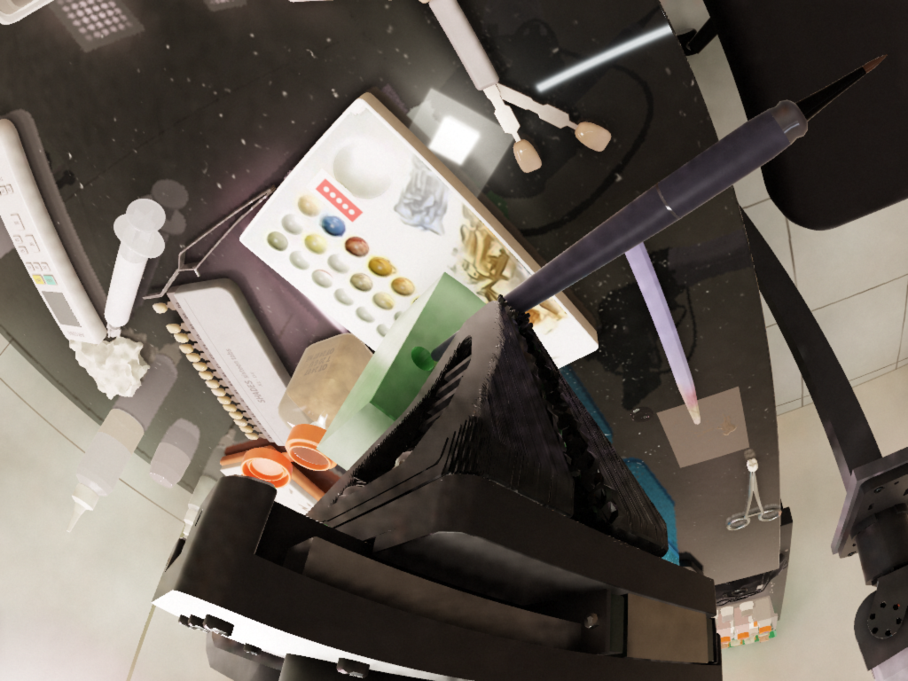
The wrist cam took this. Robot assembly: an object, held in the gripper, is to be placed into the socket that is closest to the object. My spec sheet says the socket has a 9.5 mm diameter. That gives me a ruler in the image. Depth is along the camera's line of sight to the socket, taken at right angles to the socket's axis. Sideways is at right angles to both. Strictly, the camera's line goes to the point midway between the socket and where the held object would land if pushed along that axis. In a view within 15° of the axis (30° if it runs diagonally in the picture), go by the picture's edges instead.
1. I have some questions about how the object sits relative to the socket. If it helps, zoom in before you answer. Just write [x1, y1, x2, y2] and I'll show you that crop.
[380, 320, 480, 420]
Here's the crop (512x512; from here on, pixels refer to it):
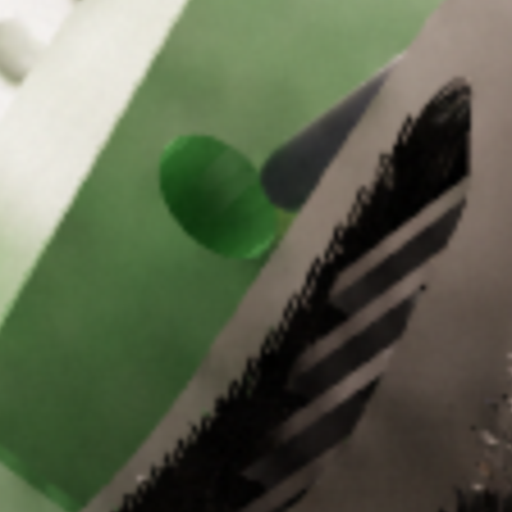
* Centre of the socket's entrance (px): (218, 195)
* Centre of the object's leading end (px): (280, 188)
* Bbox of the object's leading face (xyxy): [251, 156, 308, 219]
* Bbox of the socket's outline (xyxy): [158, 134, 276, 258]
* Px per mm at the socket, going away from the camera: 10.0
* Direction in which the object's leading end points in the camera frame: [-0.58, 0.39, 0.72]
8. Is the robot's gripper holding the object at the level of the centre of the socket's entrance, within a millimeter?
Yes
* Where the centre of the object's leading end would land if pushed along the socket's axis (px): (275, 192)
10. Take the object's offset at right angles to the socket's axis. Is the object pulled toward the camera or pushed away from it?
pushed
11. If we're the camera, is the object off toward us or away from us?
away from us
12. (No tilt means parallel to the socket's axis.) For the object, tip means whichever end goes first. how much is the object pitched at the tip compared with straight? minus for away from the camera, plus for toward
-8°
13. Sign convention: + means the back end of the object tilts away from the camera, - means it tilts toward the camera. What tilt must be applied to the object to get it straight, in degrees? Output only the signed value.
+8
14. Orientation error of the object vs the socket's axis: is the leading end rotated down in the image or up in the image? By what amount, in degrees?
4° up
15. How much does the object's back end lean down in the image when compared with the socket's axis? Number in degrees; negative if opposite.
4
